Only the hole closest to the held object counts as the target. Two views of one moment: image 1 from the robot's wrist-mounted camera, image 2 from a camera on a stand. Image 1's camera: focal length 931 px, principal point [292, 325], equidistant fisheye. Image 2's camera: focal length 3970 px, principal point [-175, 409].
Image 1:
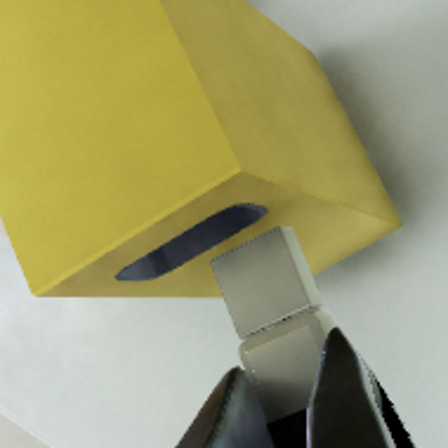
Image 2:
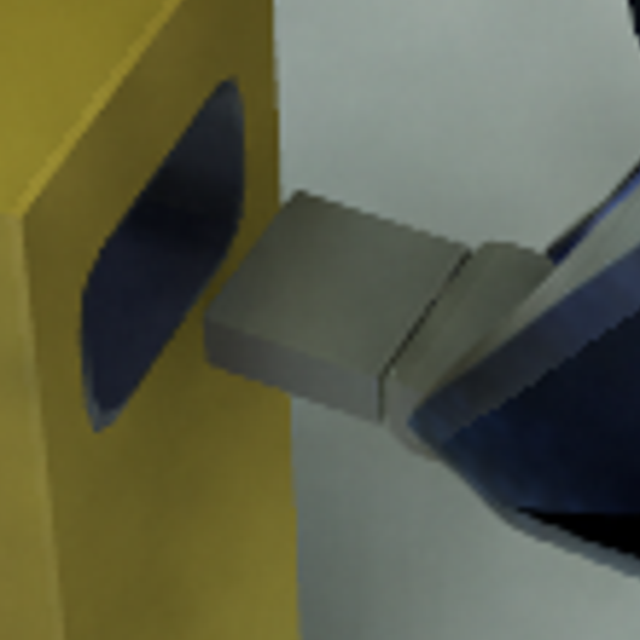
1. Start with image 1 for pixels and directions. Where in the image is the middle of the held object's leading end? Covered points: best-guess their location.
[250, 243]

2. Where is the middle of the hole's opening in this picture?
[192, 244]

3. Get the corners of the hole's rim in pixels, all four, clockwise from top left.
[112, 276], [233, 204], [269, 213], [156, 278]

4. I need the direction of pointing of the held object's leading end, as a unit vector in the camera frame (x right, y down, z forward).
[-0.36, -0.92, 0.11]

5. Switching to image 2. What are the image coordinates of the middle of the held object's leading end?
[249, 275]

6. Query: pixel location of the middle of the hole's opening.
[165, 253]

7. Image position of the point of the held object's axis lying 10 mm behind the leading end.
[397, 326]

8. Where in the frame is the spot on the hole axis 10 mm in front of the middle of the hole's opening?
[321, 299]

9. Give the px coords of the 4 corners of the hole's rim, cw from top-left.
[233, 70], [241, 227], [97, 438], [82, 282]

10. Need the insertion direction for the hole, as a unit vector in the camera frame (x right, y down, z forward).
[-0.87, -0.28, 0.41]

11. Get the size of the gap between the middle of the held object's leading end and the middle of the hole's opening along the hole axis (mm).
3 mm

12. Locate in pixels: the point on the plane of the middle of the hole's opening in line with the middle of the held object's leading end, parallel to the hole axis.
[211, 264]

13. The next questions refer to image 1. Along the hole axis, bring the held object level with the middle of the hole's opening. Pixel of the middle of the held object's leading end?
[242, 227]

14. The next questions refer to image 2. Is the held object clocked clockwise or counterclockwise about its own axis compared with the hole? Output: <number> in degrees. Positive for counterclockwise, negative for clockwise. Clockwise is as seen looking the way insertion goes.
+4

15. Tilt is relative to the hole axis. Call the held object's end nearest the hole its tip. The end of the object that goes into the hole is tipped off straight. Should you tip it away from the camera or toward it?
toward

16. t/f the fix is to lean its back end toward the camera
false

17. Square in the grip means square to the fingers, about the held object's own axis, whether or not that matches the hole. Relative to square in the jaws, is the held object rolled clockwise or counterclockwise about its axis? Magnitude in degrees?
Counterclockwise, 1°

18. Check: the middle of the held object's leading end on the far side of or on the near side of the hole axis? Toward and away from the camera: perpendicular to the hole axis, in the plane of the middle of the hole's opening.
Far side

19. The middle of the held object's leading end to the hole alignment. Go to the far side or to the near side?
Near side
